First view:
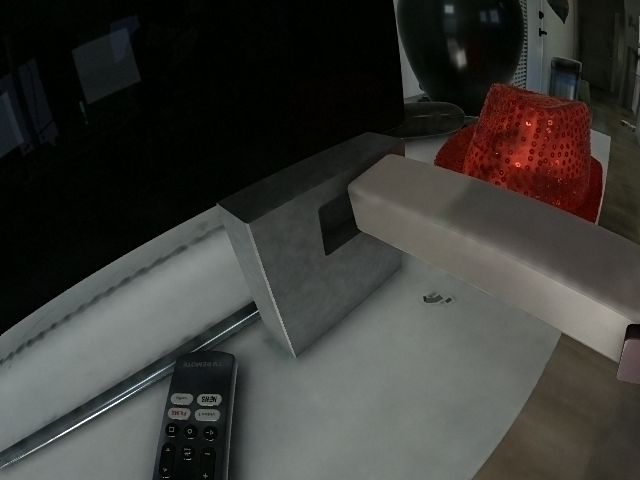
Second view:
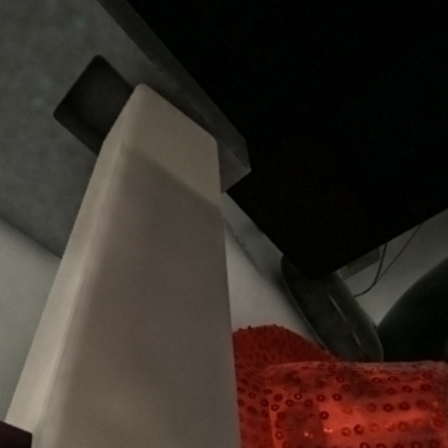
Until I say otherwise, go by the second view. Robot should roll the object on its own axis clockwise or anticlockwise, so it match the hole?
clockwise

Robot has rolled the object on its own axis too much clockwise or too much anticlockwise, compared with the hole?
anticlockwise

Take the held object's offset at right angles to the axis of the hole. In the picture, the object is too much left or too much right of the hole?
Too much right

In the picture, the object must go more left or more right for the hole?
More left
